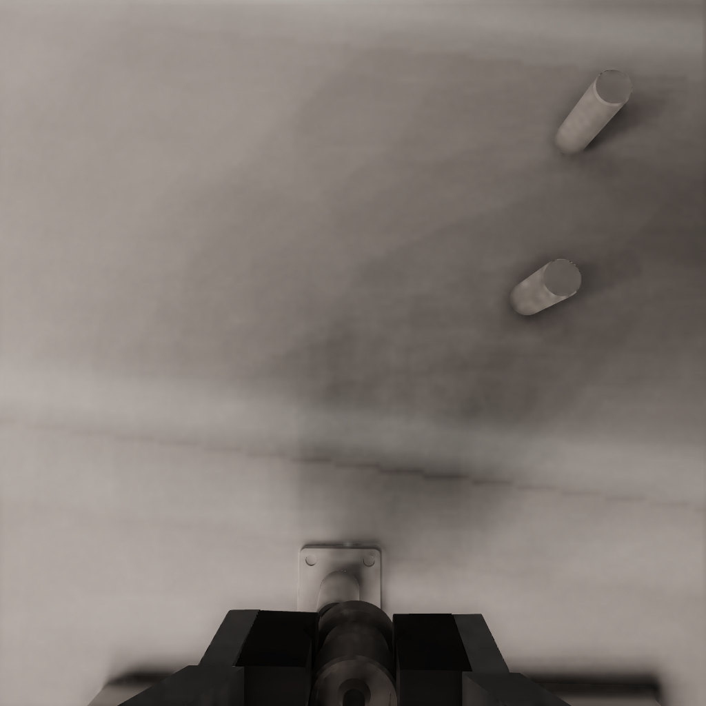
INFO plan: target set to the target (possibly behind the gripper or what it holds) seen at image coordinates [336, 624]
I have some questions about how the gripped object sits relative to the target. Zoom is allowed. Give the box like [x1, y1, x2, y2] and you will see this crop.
[270, 516, 460, 706]
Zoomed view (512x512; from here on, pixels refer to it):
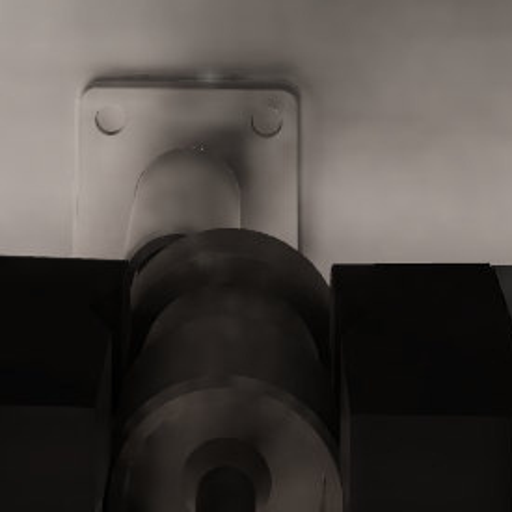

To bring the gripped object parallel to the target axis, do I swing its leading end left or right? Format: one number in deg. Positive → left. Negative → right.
0

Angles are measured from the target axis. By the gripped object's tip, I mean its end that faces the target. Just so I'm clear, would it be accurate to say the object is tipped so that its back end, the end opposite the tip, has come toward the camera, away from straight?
No

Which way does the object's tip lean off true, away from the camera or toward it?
Toward

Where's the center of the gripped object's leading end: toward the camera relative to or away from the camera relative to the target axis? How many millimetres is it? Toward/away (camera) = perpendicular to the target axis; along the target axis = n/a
away, 2 mm

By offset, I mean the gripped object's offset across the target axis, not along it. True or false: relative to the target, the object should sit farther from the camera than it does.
False

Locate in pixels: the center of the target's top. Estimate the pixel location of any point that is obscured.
(177, 293)

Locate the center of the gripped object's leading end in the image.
(231, 335)

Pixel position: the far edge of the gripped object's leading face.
(224, 446)

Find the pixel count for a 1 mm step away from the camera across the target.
15.6

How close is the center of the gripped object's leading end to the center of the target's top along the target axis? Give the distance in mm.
1 mm

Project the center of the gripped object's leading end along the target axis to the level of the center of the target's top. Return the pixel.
(231, 325)
